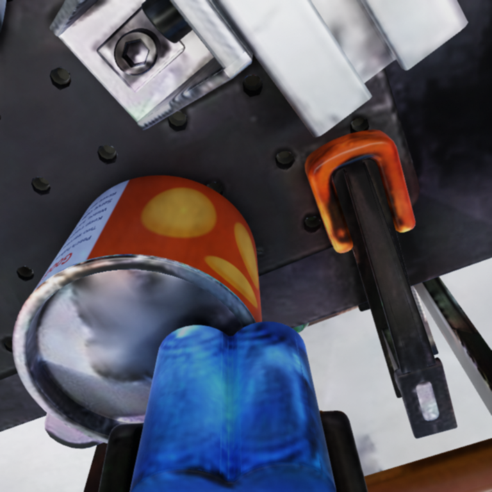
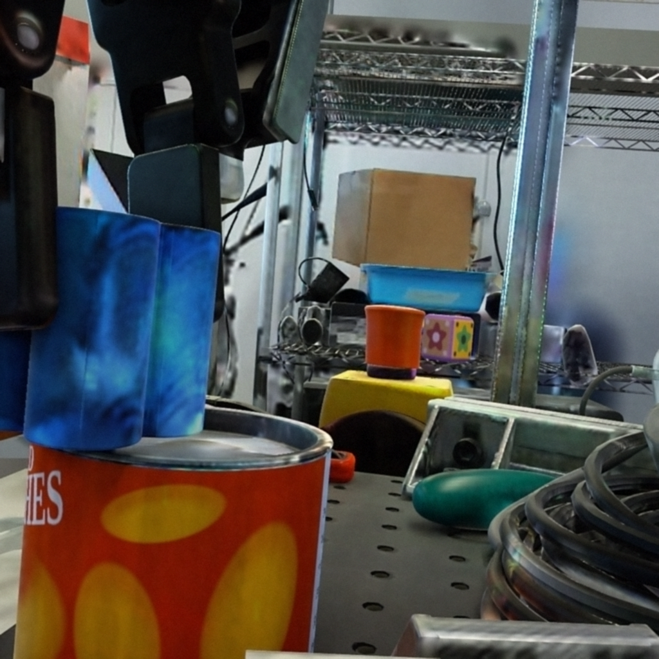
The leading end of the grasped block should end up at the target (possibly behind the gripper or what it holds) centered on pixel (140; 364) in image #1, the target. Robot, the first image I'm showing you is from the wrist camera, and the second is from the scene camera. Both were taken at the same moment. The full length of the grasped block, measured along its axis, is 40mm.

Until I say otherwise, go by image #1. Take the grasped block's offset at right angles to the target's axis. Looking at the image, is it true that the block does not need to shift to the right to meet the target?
Yes
